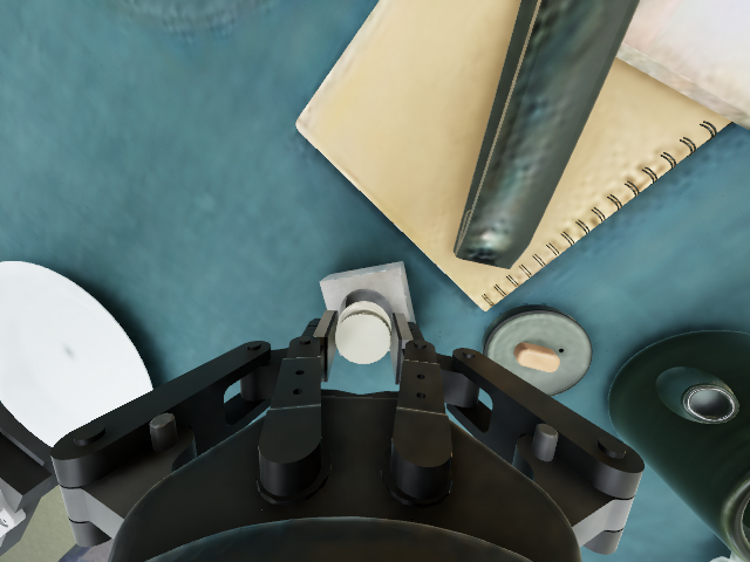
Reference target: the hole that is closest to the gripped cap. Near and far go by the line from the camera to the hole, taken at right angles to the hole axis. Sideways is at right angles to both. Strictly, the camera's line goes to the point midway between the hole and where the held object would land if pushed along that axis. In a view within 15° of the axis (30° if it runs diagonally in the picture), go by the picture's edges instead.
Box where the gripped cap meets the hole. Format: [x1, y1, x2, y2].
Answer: [300, 240, 420, 360]
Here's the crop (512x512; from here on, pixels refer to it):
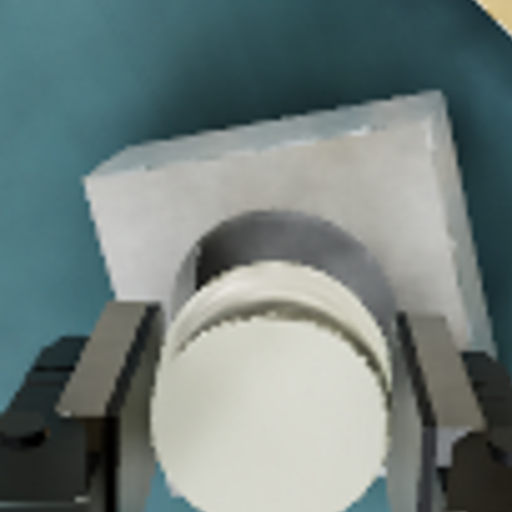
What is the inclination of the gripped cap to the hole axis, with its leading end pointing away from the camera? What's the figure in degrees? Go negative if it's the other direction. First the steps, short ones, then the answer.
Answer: Leading end at [274, 364]
10 mm back along its center line: [273, 395]
If it were straight, that would be at [256, 397]
The difference has a component of 9.1 px nearer to the camera
At about 6.77 px/mm, that's 9.1 / 6.77 = 1.3 mm
Its tail end leans asin(1.3 / 10) = 7° that way, so its leading end points further from the camera
Answer: 7
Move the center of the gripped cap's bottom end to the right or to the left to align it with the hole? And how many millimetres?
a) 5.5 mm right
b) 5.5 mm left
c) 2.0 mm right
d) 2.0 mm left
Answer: d
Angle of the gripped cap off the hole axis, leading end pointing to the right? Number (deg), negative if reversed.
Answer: -10
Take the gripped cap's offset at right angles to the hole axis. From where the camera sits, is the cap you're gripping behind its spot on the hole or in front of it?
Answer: Behind
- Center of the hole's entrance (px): [283, 320]
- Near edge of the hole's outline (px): [338, 226]
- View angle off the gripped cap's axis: 23°
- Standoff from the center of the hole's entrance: 6.1 mm
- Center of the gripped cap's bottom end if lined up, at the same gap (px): [273, 338]
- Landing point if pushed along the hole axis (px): [284, 346]
